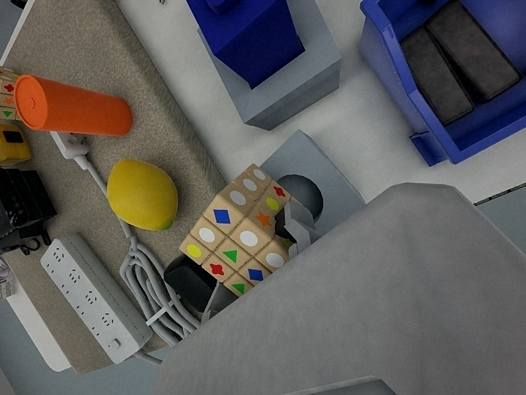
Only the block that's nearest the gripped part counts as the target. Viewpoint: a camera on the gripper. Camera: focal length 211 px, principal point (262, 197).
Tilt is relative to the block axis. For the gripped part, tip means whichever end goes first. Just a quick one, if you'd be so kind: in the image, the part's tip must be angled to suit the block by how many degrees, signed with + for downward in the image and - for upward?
+14°

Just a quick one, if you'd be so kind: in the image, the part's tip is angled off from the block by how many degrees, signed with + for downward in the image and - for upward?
-14°
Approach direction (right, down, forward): [0.31, -0.20, 0.93]
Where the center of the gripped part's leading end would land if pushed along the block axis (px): (269, 202)
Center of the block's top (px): (293, 203)

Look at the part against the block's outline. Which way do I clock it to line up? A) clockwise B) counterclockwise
A

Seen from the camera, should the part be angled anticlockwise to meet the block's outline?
No
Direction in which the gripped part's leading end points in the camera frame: [0.30, -0.44, 0.85]

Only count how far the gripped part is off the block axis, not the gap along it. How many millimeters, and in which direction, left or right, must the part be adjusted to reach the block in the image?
22 mm, right
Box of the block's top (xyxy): [228, 128, 372, 268]
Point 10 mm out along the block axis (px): (291, 206)
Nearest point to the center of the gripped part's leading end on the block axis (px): (287, 210)

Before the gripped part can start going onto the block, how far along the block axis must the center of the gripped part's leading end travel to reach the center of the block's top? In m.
Hard to tell at this size: probably 0.014 to 0.035 m. A closer look would settle it.
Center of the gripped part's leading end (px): (261, 209)
